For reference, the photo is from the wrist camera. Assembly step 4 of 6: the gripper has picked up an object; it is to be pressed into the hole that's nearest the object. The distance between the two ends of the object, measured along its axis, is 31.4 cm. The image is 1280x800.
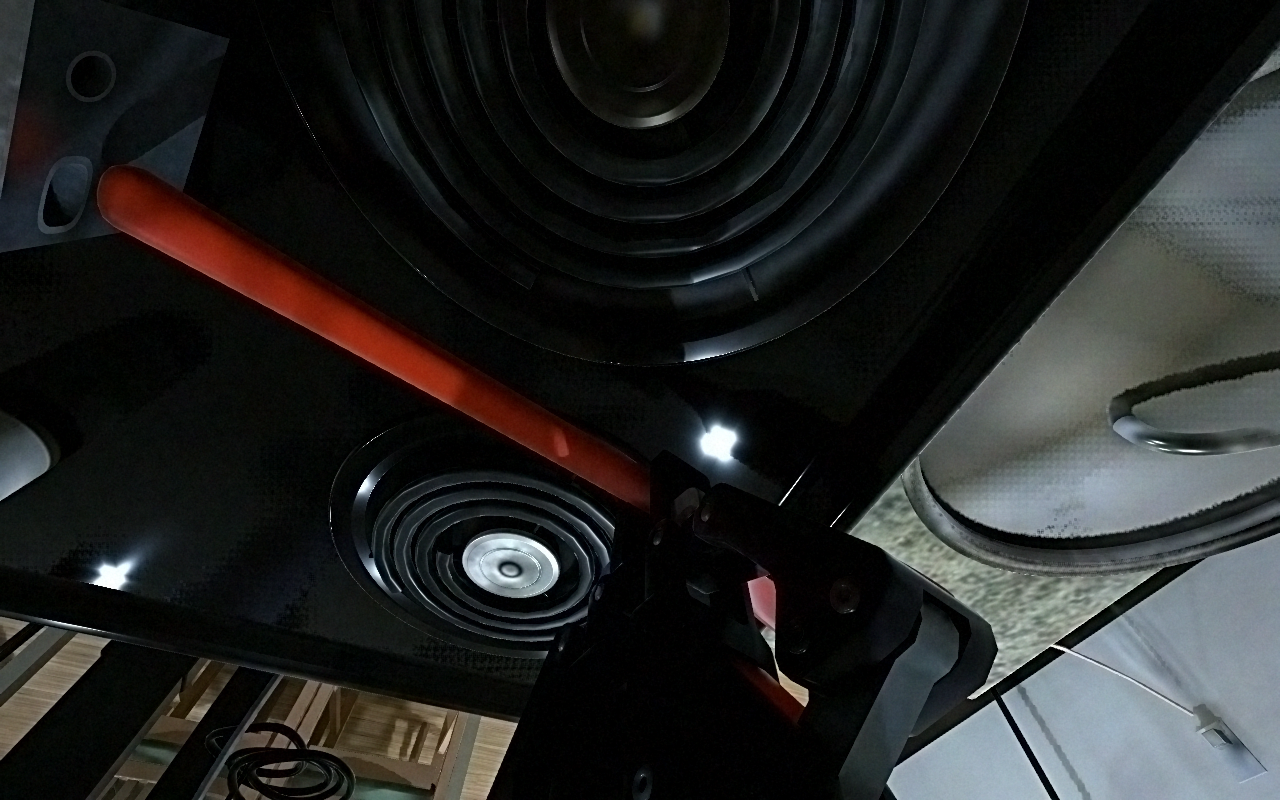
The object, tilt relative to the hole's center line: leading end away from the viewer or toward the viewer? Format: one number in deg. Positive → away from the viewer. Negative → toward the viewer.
1

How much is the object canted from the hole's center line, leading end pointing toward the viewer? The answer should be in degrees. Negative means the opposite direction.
-1

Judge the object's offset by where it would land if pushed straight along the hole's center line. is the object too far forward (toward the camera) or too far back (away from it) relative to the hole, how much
too far forward, 3.1 mm

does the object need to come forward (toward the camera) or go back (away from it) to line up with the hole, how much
back, 3.1 mm

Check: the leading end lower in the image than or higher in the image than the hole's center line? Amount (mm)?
higher, 7.1 mm

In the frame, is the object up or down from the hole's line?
It's up from the line in the frame.

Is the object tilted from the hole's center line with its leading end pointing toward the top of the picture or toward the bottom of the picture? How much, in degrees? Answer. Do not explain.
up, 1°

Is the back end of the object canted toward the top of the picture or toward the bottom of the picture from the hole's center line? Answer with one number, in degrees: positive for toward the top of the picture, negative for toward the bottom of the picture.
-1
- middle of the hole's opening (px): (65, 195)
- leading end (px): (105, 184)
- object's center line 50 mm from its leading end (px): (305, 297)
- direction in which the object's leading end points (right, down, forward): [-0.82, -0.51, -0.28]
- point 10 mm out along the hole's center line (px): (110, 219)
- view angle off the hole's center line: 58°
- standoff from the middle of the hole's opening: 6.7 mm
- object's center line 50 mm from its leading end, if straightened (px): (307, 296)
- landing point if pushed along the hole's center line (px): (75, 167)
